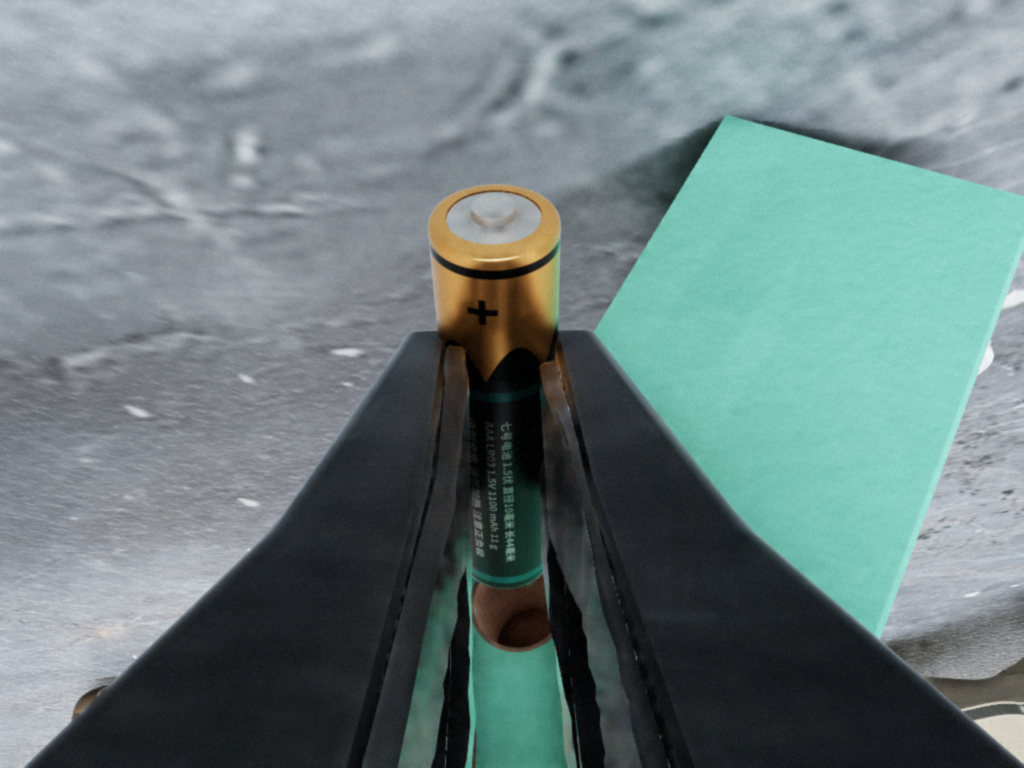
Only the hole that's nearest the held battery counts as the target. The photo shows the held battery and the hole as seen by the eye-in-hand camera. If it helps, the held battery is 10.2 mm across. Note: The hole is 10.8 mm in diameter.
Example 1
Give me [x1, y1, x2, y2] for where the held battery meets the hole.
[360, 280, 770, 690]
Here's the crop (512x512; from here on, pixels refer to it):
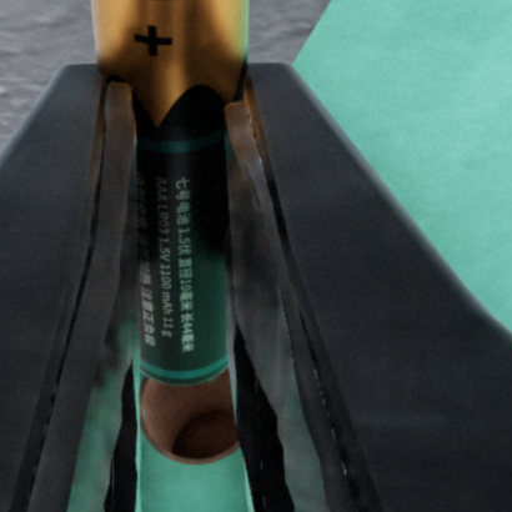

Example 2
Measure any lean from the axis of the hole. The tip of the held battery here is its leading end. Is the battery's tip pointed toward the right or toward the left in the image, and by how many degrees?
Toward the left, 11°

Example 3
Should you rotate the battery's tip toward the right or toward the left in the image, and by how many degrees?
Toward the right, 11°

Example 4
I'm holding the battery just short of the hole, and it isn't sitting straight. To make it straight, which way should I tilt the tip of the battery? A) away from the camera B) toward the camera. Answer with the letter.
A

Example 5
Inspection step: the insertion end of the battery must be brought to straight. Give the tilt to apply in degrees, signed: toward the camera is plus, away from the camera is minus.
-12°

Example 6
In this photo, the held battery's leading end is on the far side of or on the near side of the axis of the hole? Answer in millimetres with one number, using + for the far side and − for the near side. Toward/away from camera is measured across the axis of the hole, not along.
1.8

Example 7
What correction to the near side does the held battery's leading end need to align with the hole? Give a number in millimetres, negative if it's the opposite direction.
1.8

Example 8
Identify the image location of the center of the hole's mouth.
(197, 402)

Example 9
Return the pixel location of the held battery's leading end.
(182, 341)

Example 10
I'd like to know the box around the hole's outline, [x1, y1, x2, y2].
[142, 348, 254, 458]

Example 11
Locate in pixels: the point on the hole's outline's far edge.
(179, 352)

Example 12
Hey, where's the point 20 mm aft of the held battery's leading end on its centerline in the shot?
(176, 185)

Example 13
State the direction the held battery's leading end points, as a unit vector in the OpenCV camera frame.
[0.02, 0.72, 0.69]

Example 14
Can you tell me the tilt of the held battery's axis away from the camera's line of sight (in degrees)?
35

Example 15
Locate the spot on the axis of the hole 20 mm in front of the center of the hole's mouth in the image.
(167, 324)

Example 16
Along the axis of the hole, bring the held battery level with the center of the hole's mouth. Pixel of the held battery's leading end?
(197, 382)

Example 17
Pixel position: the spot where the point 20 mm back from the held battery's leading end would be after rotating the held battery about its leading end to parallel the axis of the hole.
(146, 243)
